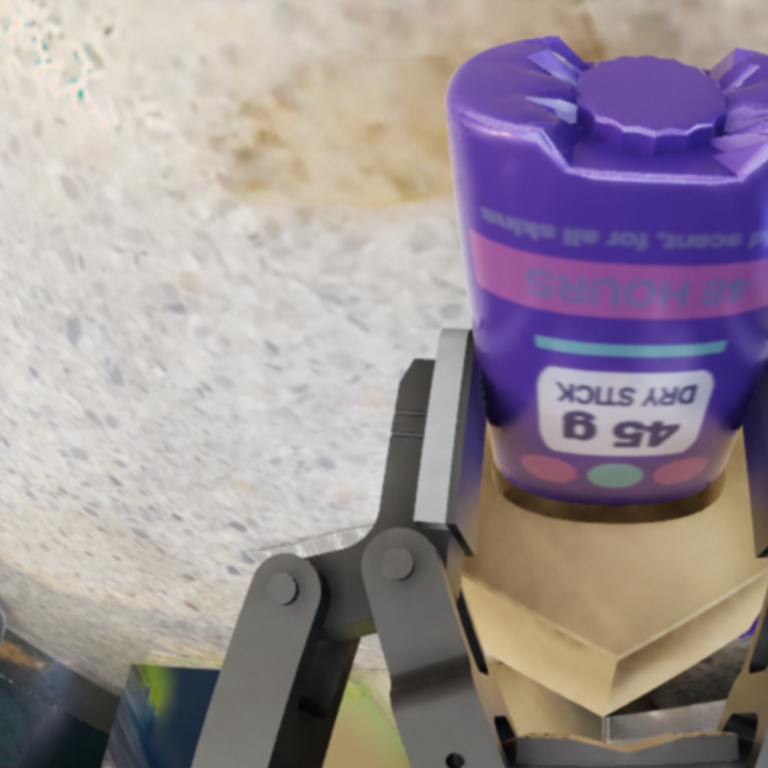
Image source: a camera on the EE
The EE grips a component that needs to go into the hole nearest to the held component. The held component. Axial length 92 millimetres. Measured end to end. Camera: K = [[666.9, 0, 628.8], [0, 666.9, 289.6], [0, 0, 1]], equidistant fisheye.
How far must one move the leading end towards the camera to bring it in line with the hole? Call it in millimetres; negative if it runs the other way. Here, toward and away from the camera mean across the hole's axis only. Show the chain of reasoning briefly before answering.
Leading end at [610, 449], hole at [609, 469]
Gap along the axis ≈ 4.5 mm
Pushed straight in, it lands at [608, 460]
Its miss has a component of 8.2 px further from the camera
Scale that way ≈ 3.47 px/mm
Offset = 8.2 / 3.47 = 2.4 mm
=> 2.4
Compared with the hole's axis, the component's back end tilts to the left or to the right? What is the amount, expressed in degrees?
0°
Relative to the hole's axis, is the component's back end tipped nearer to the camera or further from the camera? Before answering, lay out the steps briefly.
If it were straight, the component would be seen about 38° from end-on
It's seen about 28° from end-on
Its back end leans 38 - 28 = 10° nearer to the camera, so its leading end points further from the camera
=> nearer
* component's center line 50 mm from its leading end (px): [626, 304]
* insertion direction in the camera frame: [-0.09, 0.78, 0.62]
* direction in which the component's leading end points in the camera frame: [-0.08, 0.67, 0.74]
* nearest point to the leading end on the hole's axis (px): [611, 457]
